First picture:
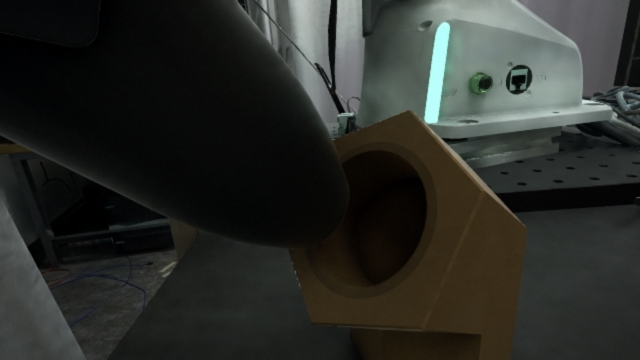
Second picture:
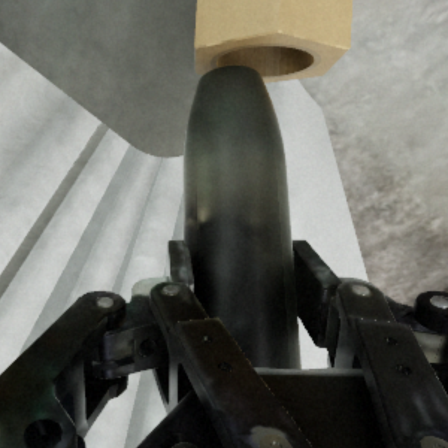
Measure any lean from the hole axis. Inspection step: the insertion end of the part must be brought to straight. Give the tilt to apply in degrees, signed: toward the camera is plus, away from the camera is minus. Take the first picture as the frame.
5°
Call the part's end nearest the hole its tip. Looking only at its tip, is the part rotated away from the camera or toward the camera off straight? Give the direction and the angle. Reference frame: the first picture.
Away from the camera, 5°
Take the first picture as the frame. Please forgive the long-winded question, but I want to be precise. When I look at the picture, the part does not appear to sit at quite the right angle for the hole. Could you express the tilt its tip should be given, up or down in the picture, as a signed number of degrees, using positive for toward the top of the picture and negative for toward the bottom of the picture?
+12°
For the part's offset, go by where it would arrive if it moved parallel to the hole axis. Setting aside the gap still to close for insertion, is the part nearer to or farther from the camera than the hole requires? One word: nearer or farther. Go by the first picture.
farther
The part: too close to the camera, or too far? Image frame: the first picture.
Too far
